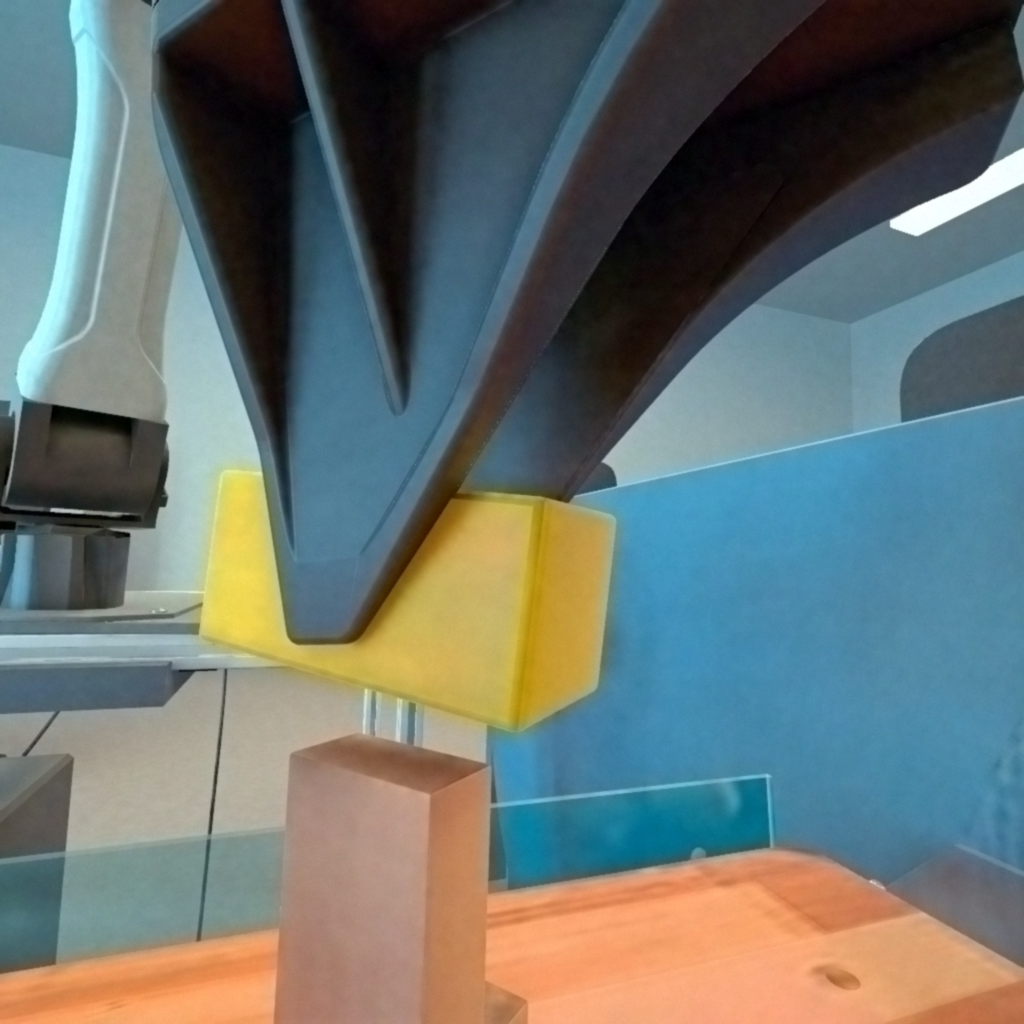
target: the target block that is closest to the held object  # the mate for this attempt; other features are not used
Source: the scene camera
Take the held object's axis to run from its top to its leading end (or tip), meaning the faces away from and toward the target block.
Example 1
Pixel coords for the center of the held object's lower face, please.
(394, 665)
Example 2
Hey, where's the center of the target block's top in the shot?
(391, 757)
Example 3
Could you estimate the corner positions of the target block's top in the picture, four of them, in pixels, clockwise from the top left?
(289, 752), (359, 730), (495, 762), (434, 793)
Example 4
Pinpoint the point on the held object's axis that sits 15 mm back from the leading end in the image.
(406, 573)
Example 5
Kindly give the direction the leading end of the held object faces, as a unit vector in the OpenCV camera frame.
[-0.12, 0.99, -0.03]
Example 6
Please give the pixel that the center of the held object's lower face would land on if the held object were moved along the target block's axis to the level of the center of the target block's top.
(390, 757)
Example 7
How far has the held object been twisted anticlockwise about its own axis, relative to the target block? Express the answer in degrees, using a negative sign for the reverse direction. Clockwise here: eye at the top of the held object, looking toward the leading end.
4
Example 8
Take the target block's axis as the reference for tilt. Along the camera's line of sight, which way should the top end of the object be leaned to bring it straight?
Away from the camera
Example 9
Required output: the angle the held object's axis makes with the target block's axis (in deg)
6°
